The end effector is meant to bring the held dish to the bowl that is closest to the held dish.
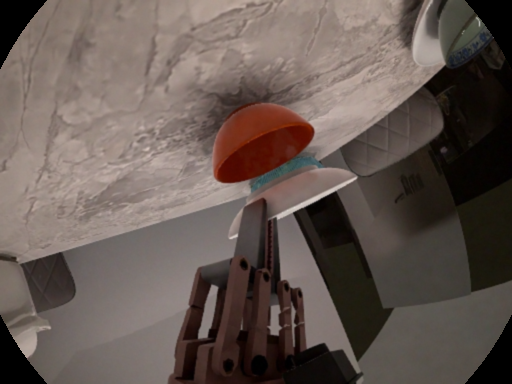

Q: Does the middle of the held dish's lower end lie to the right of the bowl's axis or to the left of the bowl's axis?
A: right
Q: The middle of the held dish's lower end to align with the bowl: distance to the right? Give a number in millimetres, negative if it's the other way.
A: -2
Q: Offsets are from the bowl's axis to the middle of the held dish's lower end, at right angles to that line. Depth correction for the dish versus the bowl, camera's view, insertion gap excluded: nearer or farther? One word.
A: nearer
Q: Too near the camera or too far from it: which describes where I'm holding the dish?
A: Too far from it.
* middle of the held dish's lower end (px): (282, 184)
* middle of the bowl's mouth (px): (266, 157)
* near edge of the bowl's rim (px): (256, 138)
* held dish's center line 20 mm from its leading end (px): (289, 200)
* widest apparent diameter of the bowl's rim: 105 px
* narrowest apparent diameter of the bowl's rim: 35 px
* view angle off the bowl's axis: 71.6°
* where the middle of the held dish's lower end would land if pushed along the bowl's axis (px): (270, 162)
